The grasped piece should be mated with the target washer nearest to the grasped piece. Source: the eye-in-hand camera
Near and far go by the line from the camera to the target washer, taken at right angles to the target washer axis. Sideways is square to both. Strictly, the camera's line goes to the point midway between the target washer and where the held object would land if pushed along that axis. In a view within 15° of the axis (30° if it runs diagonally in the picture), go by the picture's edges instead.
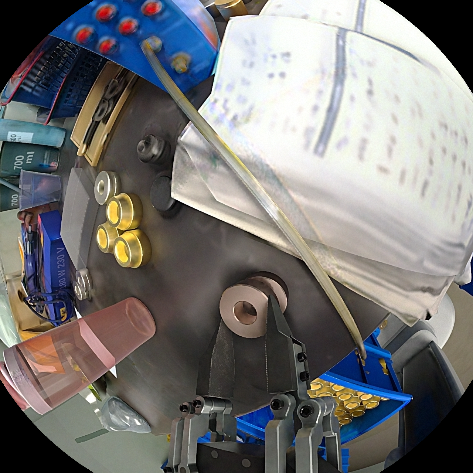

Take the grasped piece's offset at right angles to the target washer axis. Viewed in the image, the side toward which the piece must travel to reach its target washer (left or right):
Right

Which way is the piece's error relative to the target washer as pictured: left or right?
Left

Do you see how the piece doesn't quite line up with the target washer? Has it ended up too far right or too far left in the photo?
It's ended up too far left.

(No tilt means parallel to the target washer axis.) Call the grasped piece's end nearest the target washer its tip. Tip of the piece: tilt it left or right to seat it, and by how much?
Left by 8°
